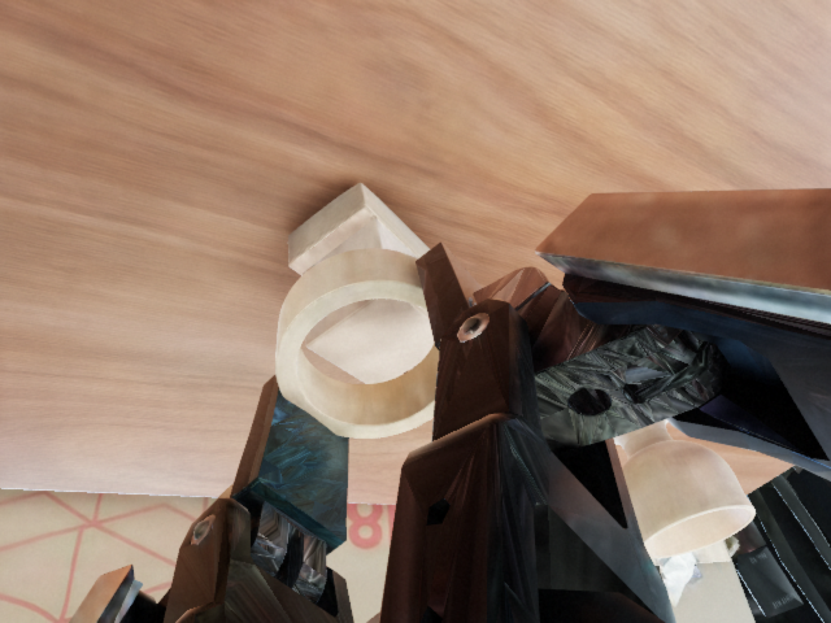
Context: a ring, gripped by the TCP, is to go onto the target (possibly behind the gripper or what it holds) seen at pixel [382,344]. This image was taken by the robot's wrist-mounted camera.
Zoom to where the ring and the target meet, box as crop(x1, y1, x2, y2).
crop(120, 130, 510, 520)
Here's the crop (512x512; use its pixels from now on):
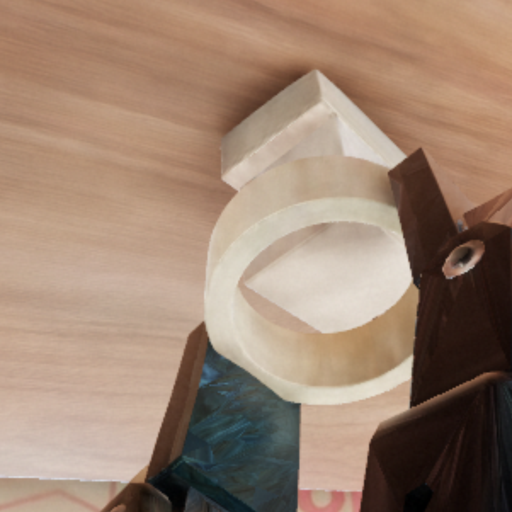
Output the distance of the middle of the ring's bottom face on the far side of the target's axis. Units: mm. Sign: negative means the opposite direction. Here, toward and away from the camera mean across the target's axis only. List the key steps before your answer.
Leading end at (327, 258), target at (344, 281)
Gap along the axis ≈ 7.8 mm
Pushed straight on, it lands at (321, 228)
Its miss has a component of 56.6 px towards the camera
Scale that way ≈ 3.58 px/mm
Offset = 56.6 / 3.58 = 15.8 mm
Answer: -15.8
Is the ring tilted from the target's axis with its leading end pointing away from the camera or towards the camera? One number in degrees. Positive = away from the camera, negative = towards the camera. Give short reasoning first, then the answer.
If it were straight, the ring would be seen about 47° from end-on
It's seen about 34° from end-on
Its rear end leans 47 - 34 = 13° towards the camera, so its leading end points away from the camera
Answer: 13
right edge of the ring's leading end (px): (439, 237)
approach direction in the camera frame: [-0.19, -0.70, 0.69]
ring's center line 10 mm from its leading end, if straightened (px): (335, 302)
